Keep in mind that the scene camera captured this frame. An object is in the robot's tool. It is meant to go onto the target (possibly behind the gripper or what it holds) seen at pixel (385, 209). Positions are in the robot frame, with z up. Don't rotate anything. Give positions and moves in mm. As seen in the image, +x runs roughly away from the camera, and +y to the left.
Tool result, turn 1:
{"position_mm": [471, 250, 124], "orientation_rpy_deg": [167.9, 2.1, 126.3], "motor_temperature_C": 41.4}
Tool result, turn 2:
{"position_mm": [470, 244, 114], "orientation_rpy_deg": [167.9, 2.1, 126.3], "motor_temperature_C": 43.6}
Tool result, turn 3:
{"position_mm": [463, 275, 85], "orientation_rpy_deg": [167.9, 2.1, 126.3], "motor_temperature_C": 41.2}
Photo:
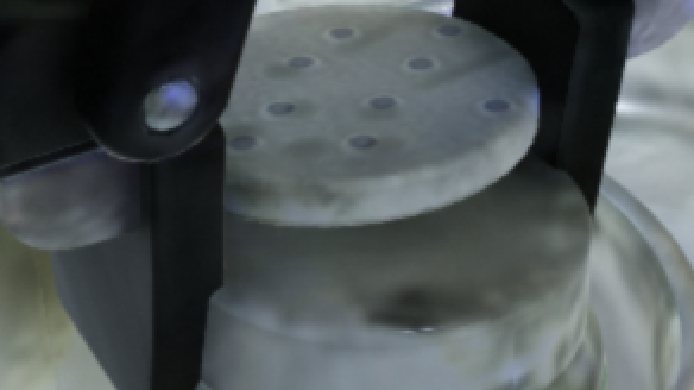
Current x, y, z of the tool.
[463, 275, 85]
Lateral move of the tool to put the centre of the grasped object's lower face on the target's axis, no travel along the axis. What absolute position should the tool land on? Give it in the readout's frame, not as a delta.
[456, 270, 85]
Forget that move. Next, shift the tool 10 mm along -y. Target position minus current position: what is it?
[0, -10, 0]
